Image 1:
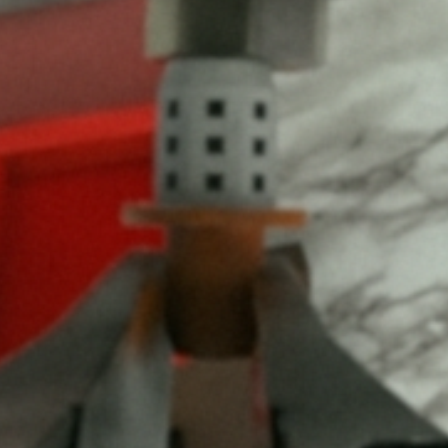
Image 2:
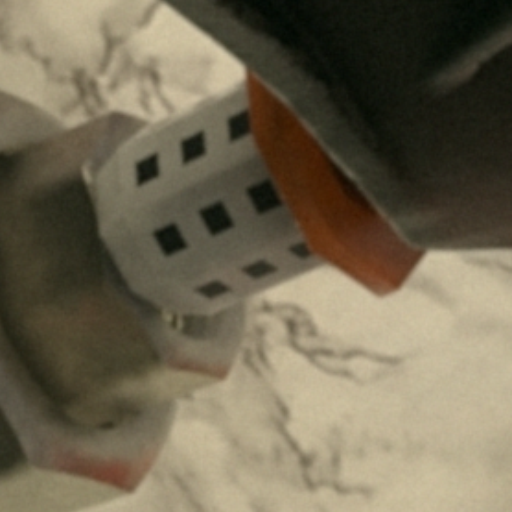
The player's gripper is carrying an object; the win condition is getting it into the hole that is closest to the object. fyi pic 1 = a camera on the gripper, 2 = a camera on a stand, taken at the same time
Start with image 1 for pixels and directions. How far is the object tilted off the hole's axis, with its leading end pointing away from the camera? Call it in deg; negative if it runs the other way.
+3
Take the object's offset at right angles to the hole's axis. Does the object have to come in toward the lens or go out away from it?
out
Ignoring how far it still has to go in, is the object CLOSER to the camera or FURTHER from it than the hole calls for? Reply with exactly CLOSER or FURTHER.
CLOSER
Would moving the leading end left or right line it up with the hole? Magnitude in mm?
2.6 mm right
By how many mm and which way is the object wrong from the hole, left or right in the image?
2.6 mm left
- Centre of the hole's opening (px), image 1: [237, 66]
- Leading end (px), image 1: [219, 65]
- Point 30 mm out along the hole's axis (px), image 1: [229, 263]
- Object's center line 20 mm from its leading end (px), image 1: [216, 203]
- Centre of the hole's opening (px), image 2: [178, 243]
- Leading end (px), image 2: [143, 235]
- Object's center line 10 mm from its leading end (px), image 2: [231, 195]
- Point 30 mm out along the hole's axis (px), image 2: [458, 135]
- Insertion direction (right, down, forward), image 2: [-0.86, 0.28, 0.42]
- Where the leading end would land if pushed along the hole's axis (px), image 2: [139, 237]
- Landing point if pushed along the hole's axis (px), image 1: [219, 62]
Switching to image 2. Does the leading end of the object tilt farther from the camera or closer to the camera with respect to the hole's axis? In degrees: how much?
2 degrees farther
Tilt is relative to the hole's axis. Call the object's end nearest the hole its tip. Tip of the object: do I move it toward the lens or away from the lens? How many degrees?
Toward the lens, 2°
